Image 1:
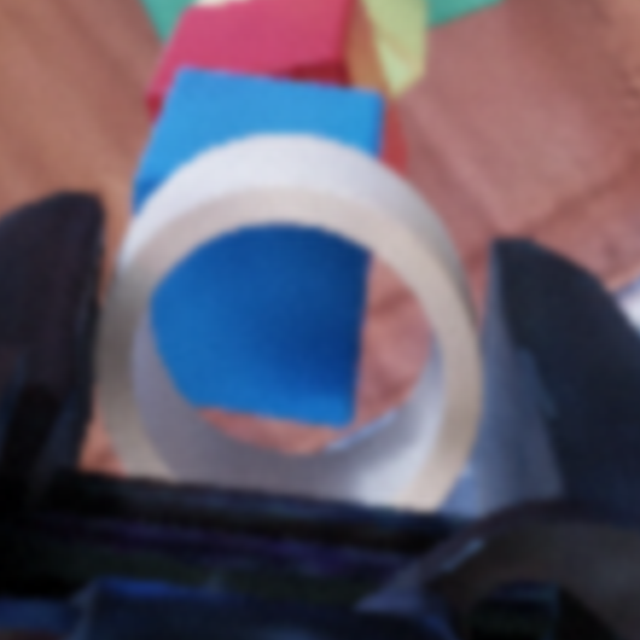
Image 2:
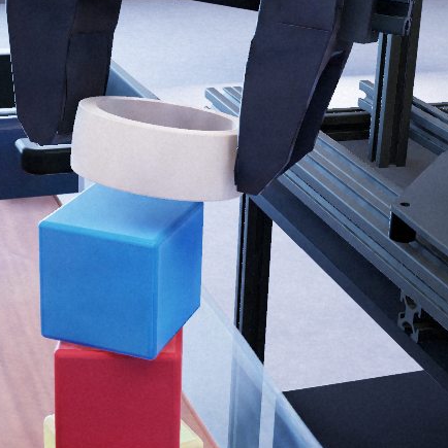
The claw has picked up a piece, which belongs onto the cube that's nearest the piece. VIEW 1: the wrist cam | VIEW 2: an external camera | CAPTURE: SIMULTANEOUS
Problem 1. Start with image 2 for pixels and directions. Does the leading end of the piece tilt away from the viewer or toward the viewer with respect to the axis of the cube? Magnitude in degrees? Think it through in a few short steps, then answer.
If it were straight, the piece would be seen about 71° from end-on
It's seen about 78° from end-on
Its tail end leans 78 - 71 = 7° away from the viewer, so its leading end points toward the viewer
Answer: Toward, 7 degrees
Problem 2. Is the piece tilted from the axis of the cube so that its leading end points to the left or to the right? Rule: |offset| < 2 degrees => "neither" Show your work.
Leading end at (157, 178)
10 mm back along its center line: (164, 135)
If it were straight, that would be at (158, 136)
The difference has a component of 5.6 px to the right
At about 4.43 px/mm, that's 5.6 / 4.43 = 1.3 mm
Its tail end leans asin(1.3 / 10) = 7° that way, so its leading end points to the left
Answer: Left
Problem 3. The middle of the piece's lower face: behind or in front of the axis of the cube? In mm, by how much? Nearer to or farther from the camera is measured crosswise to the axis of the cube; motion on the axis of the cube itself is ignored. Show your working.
Image 2: leading end at (157, 178), cube at (123, 208)
Image 1: leading end at (291, 310), cube at (243, 307)
Let g be the gap along the axis, d the offset away from image 2's camera, and s the offset to the right in image 2
s ≈ 7.6 mm
In image 2 it looks 7.0 mm out along the axis: 0.93 g + 0.36 d - 0.01 s = 7.0
In image 1 it looks -0.9 mm out along the axis: 0.58 g - 0.7 d - 0.41 s = -0.9
Solving: g = 6.7 mm, d = 2.4 mm
Answer: Behind, 2.4 mm
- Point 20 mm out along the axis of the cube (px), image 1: (216, 422)
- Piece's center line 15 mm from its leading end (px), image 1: (287, 378)
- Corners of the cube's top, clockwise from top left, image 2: (35, 220), (95, 179), (206, 197), (156, 242)
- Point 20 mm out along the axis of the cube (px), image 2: (124, 124)
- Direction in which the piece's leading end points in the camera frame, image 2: [-0.15, 0.96, 0.23]
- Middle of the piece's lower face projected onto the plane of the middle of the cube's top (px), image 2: (157, 205)
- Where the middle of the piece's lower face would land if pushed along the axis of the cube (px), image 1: (297, 275)
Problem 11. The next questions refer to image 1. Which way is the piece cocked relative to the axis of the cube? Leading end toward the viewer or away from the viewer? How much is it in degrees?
Away, 10 degrees
